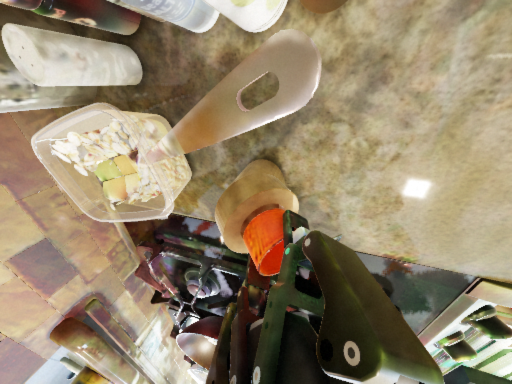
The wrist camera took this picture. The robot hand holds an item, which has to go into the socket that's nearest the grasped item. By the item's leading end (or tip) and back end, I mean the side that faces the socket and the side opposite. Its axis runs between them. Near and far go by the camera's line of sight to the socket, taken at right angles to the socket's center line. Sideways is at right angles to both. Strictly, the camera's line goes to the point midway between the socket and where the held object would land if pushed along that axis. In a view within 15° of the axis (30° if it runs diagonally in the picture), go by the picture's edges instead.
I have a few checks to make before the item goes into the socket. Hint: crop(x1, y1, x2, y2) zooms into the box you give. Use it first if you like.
crop(200, 180, 300, 280)
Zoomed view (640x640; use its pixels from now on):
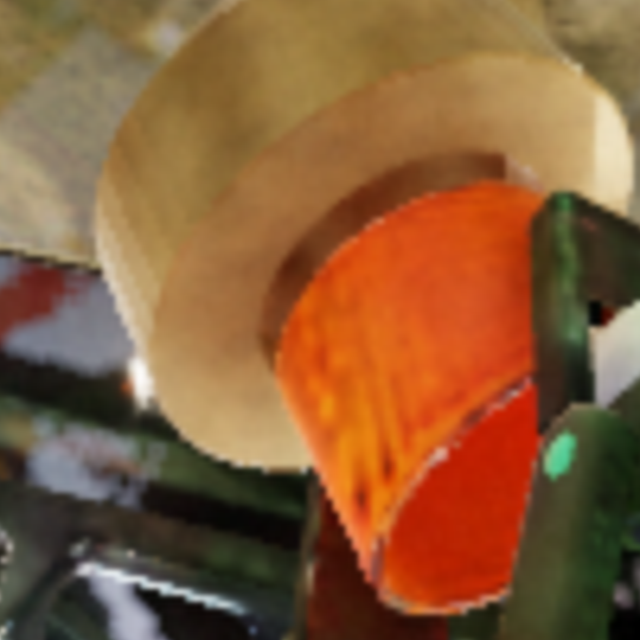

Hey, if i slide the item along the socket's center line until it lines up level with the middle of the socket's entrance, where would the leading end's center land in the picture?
[401, 274]

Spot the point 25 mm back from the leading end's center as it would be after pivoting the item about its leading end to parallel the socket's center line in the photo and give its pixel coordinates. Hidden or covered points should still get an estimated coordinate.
[508, 428]

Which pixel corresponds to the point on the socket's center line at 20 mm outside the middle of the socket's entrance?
[475, 374]

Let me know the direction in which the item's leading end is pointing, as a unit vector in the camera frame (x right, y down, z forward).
[-0.45, -0.55, 0.70]

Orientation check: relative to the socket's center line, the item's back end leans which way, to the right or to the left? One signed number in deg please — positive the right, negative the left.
0

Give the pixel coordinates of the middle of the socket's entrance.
[411, 282]

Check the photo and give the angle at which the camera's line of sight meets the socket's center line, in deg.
54 deg

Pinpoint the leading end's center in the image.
[422, 304]

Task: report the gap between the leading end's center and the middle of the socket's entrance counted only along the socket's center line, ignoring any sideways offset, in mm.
6.7 mm

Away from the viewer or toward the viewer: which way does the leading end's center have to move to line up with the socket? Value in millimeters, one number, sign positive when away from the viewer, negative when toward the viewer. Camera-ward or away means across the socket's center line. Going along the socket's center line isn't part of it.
3.2

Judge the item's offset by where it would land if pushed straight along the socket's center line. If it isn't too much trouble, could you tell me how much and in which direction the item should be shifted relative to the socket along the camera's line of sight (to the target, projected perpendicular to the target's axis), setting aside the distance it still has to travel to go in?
3.2 mm away from the camera

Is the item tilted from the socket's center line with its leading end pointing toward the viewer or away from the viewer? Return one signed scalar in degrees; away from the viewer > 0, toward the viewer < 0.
-1

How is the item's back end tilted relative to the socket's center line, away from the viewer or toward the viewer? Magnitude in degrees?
Away, 1 deg

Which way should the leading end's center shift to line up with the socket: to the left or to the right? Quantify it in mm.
Right, 0.5 mm
